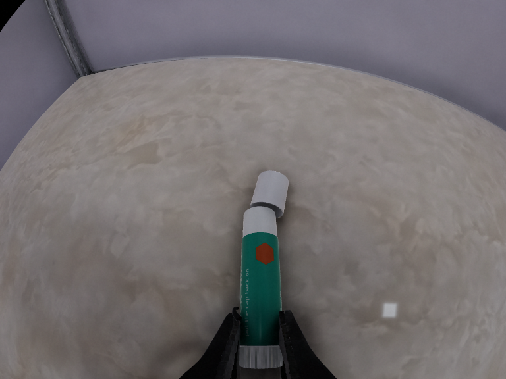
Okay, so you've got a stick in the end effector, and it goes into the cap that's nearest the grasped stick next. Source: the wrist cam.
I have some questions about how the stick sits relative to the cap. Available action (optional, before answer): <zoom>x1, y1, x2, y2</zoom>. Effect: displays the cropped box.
<zoom>180, 190, 350, 360</zoom>
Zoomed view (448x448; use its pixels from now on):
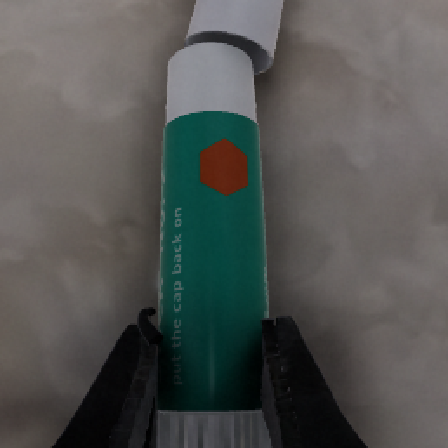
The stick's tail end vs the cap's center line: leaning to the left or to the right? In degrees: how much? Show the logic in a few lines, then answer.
Leading end at (210, 65)
50 mm back along its center line: (213, 304)
If it were straight, that would be at (149, 299)
The difference has a component of 61.9 px to the right
At about 5.6 px/mm, that's 61.9 / 5.6 = 11.1 mm
Its tail end leans asin(11.1 / 50) = 13° that way, so its leading end points to the left
Answer: Right, 13 deg
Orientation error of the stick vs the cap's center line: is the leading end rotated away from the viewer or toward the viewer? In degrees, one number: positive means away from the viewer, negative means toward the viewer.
8
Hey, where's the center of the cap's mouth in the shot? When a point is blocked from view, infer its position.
(228, 54)
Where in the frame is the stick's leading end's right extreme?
(251, 67)
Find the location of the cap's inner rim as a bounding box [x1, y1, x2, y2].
[187, 32, 270, 74]
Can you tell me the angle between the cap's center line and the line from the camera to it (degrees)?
63 deg
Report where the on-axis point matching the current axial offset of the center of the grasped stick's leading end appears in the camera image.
(225, 67)
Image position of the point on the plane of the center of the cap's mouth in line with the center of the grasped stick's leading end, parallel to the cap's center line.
(213, 52)
